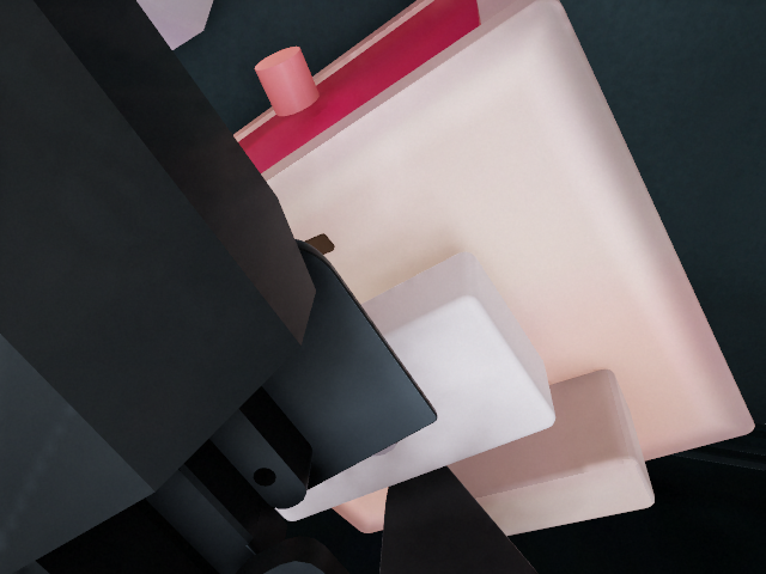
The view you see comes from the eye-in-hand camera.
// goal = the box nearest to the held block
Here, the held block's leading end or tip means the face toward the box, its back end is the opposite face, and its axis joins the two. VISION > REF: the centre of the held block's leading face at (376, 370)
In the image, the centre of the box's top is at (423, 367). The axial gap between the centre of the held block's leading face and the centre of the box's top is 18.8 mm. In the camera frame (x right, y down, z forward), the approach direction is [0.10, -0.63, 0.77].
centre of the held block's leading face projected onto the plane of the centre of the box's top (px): (383, 322)
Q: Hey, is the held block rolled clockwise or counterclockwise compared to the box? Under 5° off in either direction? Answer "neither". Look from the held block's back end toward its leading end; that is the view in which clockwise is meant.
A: neither
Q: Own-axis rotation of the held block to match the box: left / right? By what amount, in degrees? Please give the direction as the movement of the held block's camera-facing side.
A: 0°
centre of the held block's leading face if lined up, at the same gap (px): (419, 416)
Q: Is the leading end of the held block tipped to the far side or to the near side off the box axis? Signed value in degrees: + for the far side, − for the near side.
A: +8
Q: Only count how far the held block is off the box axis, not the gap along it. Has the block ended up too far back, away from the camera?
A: No
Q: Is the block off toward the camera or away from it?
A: toward
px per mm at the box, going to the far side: 2.2
